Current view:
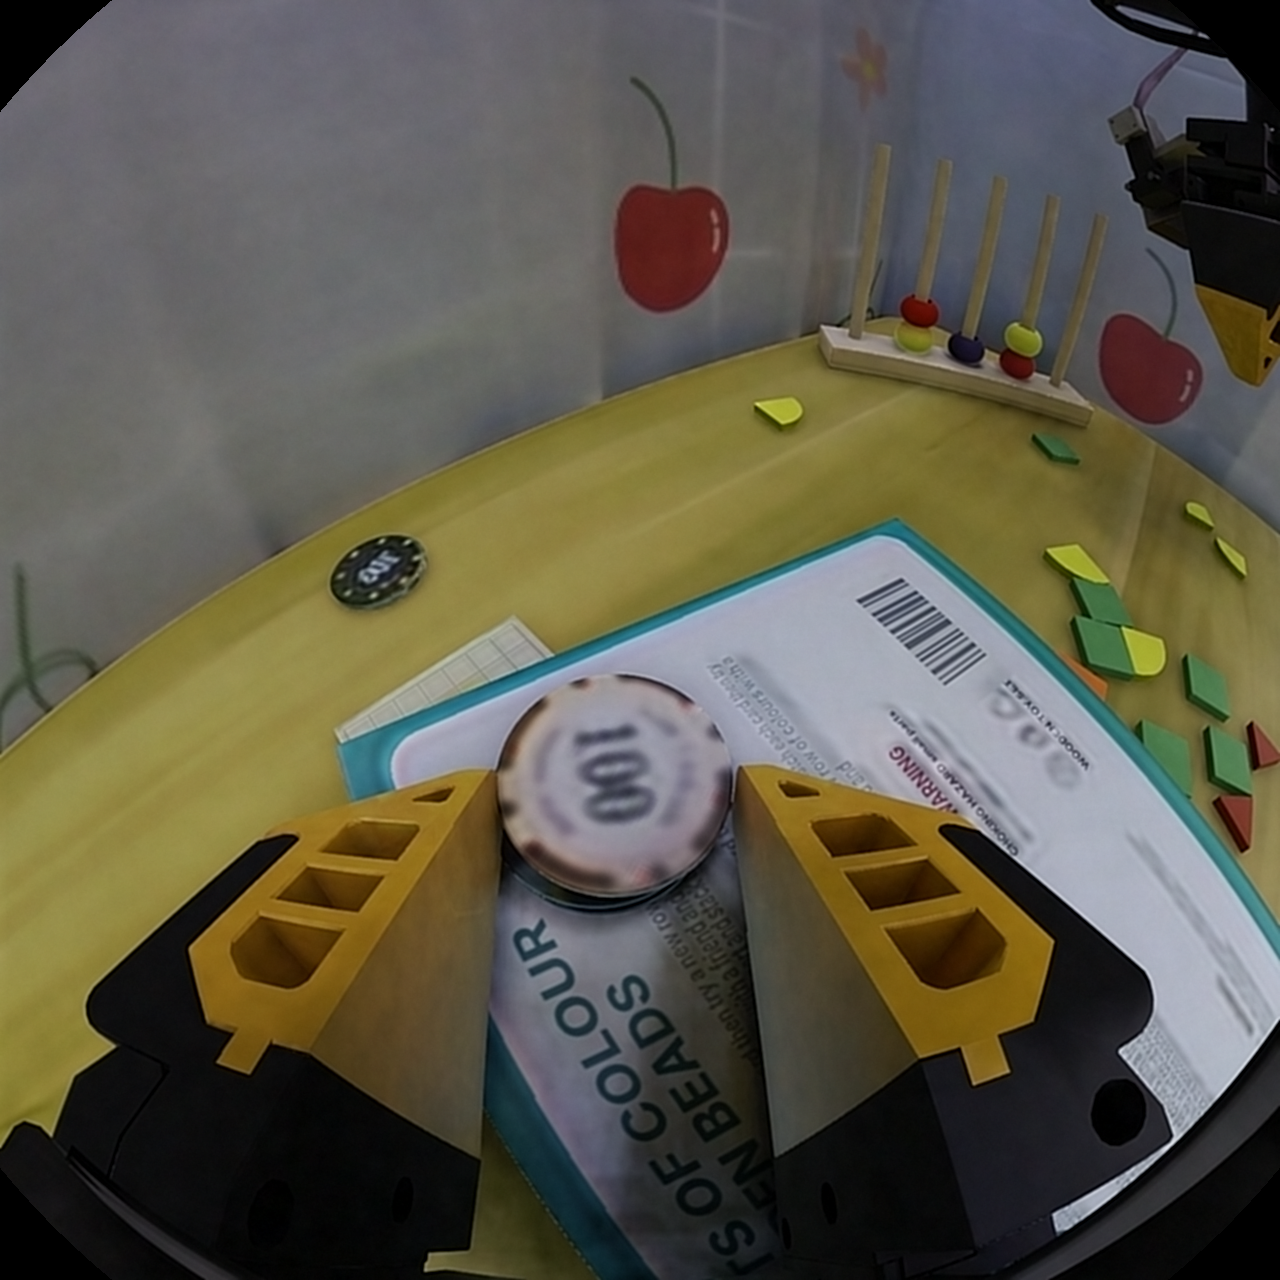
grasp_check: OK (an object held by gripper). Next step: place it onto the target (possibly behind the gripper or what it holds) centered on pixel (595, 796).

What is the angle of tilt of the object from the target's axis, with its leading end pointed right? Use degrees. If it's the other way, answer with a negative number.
1
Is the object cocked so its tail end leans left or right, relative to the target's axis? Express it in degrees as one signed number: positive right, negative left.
-1
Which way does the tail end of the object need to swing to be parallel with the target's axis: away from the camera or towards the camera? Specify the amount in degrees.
7 deg away
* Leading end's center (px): (613, 782)
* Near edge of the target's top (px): (610, 904)
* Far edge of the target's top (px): (584, 705)
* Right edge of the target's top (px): (706, 780)
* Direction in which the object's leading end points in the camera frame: [0.01, 0.56, 0.83]
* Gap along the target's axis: 5.0 mm
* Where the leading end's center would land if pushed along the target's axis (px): (615, 794)
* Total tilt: 7 deg
